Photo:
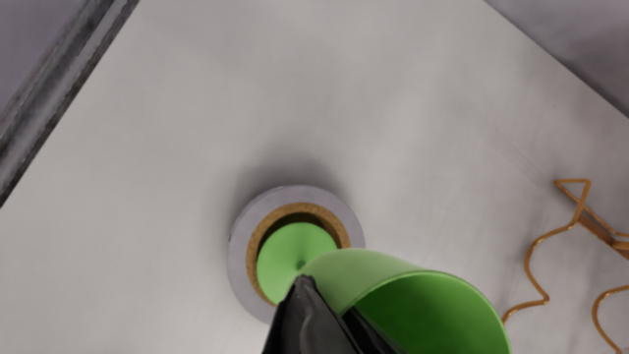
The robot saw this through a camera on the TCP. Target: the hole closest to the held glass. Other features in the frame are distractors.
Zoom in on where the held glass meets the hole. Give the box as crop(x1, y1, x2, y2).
crop(180, 140, 380, 340)
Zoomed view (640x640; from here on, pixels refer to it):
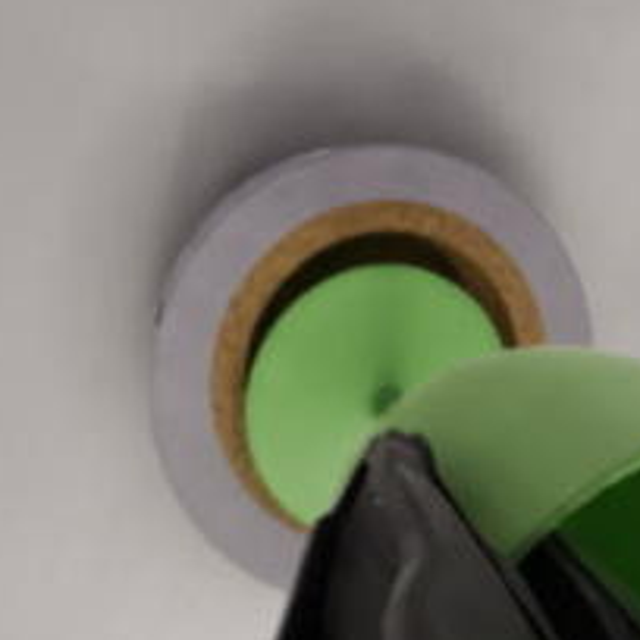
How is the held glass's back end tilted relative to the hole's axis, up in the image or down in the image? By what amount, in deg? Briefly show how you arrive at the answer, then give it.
Leading end at (382, 399)
50 mm back along its center line: (434, 458)
If it were straight, that would be at (429, 457)
The difference has a component of 1.2 px down in the image
At about 4.47 px/mm, that's 1.2 / 4.47 = 0.3 mm
Its back end leans asin(0.3 / 50) = 0° that way
So: 0°
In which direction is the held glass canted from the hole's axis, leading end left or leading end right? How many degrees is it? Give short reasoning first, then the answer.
Leading end at (382, 399)
50 mm back along its center line: (434, 458)
If it were straight, that would be at (429, 457)
The difference has a component of 4.7 px right
At about 4.26 px/mm, that's 4.7 / 4.26 = 1.1 mm
Its back end leans asin(1.1 / 50) = 1° that way, so its leading end points left
So: 1° left
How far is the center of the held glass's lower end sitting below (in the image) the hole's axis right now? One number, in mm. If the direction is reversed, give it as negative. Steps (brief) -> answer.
Leading end at (382, 399), hole at (387, 372)
Gap along the axis ≈ 3.4 mm
Pushed straight in, it lands at (379, 396)
Its miss has a component of 24.0 px down in the image
Scale that way ≈ 3.54 px/mm
Offset = 24.0 / 3.54 = 6.8 mm
So: +6.8
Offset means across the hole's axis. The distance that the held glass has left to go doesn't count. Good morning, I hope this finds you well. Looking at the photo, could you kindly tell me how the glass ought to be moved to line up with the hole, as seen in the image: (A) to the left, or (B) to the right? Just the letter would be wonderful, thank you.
B
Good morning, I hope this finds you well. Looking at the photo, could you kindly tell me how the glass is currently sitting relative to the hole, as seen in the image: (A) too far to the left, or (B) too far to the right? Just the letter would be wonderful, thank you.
A
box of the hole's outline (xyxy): [243, 230, 518, 515]
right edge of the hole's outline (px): (519, 363)
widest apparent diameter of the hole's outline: 290 px
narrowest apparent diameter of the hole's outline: 268 px
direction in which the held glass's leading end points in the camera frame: [-0.29, 0.04, 0.96]
